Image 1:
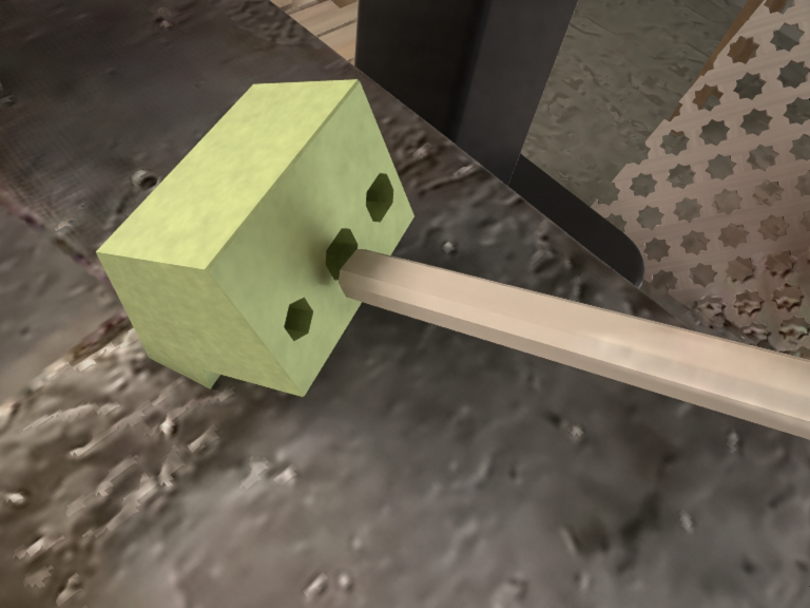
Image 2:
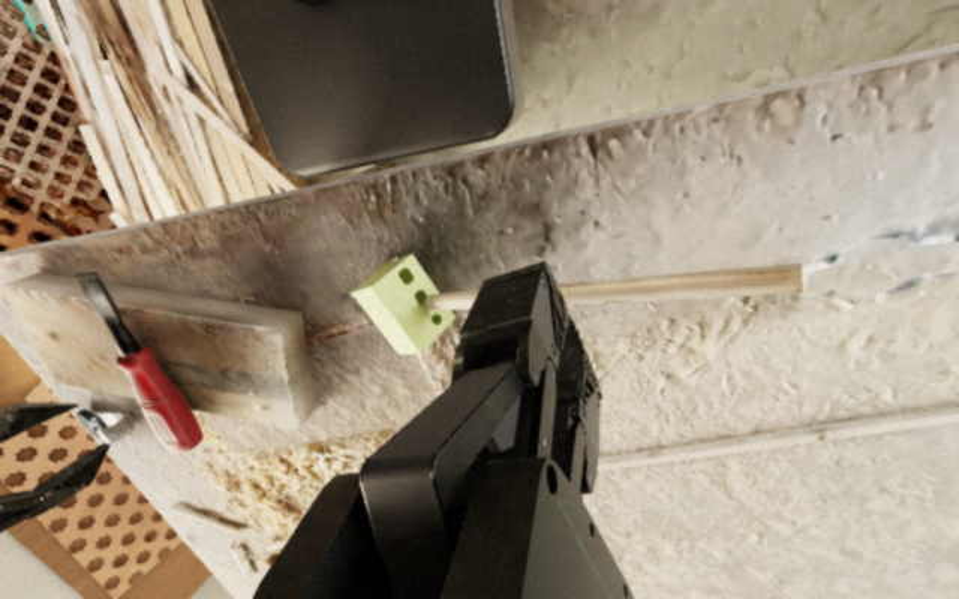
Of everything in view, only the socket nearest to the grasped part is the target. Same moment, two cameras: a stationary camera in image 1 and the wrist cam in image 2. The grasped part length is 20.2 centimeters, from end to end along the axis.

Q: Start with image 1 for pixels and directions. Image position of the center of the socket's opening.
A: (342, 254)
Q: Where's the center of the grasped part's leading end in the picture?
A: (355, 272)
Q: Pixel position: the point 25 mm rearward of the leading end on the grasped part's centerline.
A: (453, 300)
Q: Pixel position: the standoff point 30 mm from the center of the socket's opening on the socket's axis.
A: (461, 269)
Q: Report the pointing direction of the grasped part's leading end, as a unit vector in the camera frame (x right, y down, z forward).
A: [-0.80, -0.24, 0.55]
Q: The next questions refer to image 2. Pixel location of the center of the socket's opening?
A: (421, 298)
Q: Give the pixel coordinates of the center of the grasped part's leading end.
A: (430, 302)
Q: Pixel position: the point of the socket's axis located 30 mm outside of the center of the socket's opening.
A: (446, 292)
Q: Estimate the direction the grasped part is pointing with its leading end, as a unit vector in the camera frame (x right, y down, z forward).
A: [-0.72, 0.05, 0.70]
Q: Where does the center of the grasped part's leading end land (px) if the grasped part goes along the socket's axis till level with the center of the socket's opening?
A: (425, 303)
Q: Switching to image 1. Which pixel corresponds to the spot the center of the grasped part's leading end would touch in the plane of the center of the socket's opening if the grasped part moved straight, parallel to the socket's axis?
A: (331, 269)
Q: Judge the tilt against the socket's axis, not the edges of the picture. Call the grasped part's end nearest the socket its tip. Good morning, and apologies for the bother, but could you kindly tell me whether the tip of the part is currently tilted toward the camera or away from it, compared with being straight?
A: Away
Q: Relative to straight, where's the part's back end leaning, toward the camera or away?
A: It's leaning toward the camera.
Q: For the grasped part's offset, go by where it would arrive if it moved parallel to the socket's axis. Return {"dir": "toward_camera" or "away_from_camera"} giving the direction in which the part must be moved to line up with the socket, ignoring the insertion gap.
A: {"dir": "away_from_camera"}
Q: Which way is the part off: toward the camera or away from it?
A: Toward the camera, 3.2 mm.
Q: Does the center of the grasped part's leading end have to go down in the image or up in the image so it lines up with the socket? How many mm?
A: 3.7 mm up
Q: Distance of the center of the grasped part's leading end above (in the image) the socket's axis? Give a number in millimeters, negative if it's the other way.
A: -3.7
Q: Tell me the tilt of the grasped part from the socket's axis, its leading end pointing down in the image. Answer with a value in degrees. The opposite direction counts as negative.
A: -6
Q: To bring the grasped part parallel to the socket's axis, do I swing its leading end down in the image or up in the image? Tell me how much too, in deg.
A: 6° down
